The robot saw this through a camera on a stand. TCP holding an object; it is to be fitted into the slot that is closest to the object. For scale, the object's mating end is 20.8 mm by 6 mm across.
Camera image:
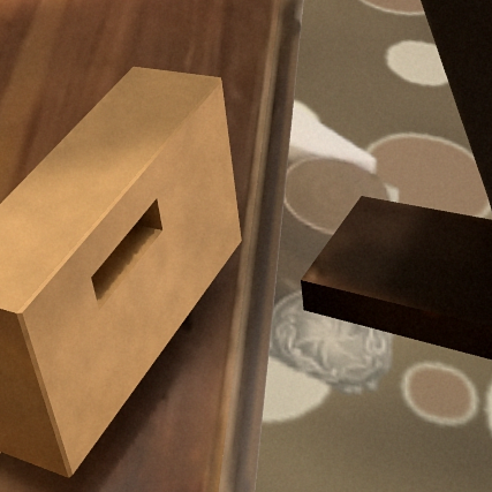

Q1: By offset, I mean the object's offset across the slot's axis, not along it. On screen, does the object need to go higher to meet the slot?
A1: No
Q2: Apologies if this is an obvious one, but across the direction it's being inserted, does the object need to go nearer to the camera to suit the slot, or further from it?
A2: further
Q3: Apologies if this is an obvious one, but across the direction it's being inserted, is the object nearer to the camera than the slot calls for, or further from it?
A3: nearer
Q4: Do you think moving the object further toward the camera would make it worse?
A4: Yes
